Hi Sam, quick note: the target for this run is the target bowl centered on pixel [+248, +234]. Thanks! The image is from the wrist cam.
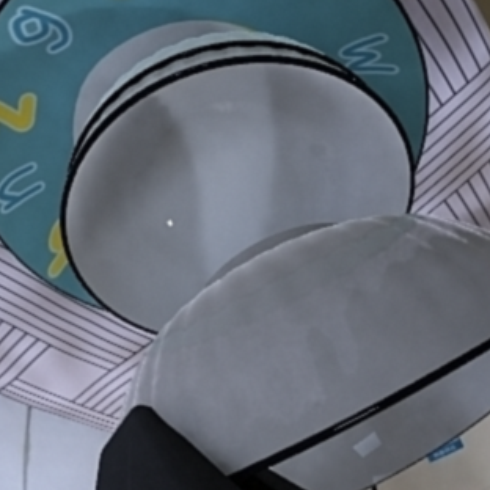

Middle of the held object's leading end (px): [287, 292]
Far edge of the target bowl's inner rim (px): [283, 328]
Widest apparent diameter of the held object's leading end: 191 px
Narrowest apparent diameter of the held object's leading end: 99 px
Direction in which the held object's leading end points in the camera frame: [-0.36, -0.56, 0.75]
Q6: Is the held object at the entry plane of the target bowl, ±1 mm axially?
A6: No
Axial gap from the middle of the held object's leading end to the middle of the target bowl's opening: 22.9 mm
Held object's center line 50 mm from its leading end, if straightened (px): [347, 449]
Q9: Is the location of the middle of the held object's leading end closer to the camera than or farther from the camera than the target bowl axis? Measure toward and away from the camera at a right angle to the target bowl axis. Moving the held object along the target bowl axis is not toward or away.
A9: Farther
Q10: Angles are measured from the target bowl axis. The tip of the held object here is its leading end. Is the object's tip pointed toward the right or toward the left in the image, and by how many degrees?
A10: Toward the left, 6°
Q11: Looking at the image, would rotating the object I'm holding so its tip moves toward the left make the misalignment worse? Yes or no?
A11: Yes
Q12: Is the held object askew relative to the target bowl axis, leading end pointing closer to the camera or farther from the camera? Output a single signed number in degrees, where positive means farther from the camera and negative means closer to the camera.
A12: -7
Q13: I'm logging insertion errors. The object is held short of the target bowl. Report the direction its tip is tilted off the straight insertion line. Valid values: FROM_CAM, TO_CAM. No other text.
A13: TO_CAM
